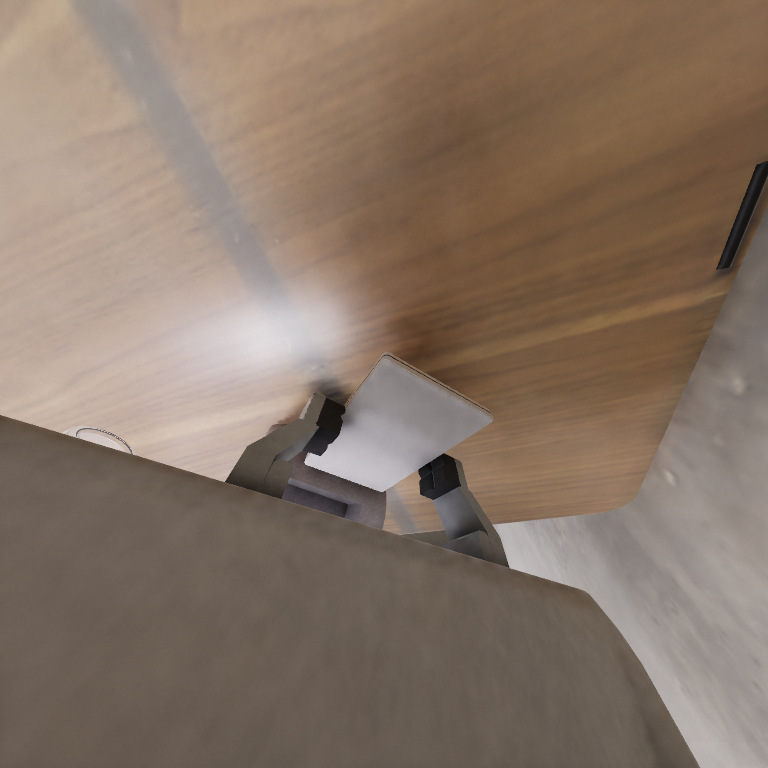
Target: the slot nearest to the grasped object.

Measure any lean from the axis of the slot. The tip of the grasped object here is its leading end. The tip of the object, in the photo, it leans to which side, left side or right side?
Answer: left
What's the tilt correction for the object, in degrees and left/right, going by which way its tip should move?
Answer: 10° right
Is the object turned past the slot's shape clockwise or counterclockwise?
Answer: counterclockwise
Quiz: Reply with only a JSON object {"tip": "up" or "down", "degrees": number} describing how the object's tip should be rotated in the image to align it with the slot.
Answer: {"tip": "up", "degrees": 17}
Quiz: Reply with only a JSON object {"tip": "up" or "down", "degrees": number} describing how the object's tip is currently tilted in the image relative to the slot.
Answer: {"tip": "down", "degrees": 17}
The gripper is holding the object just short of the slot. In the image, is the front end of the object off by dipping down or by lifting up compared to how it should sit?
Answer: down
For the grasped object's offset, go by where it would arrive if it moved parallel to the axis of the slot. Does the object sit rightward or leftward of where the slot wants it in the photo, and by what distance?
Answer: Rightward, 14 mm
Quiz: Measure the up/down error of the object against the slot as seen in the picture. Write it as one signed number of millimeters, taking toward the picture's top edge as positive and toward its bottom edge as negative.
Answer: +12 mm
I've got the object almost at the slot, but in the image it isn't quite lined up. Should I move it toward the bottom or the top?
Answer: bottom
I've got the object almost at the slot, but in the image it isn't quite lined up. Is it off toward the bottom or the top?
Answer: top
